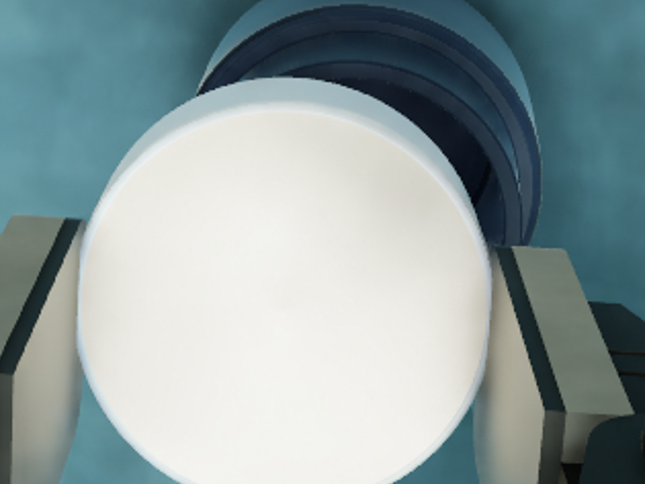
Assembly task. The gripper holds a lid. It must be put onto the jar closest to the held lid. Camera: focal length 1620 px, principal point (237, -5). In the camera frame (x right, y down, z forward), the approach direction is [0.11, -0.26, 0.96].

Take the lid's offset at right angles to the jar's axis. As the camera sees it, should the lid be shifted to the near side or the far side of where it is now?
the near side
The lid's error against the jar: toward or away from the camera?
Away
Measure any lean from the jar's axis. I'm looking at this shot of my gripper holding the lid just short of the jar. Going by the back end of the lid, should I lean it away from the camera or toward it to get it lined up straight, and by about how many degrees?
Away from the camera, 8°
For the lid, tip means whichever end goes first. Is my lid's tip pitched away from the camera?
Yes.
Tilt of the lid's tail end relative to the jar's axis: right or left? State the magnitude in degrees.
3 degrees right
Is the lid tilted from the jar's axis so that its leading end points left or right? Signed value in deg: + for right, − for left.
-3
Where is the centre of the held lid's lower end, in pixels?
(285, 271)
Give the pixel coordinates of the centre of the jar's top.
(352, 222)
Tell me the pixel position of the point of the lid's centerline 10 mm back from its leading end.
(283, 303)
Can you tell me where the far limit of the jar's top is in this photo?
(326, 374)
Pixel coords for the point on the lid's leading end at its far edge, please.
(256, 457)
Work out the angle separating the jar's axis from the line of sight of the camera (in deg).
23
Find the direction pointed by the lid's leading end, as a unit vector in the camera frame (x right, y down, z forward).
[0.05, -0.14, 0.99]
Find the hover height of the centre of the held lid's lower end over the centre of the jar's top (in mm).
10.6
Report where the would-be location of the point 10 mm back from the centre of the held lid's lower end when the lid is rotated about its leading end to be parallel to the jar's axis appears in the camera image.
(276, 315)
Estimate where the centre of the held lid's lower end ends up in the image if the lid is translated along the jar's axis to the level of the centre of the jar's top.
(293, 230)
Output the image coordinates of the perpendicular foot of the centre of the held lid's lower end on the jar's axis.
(347, 263)
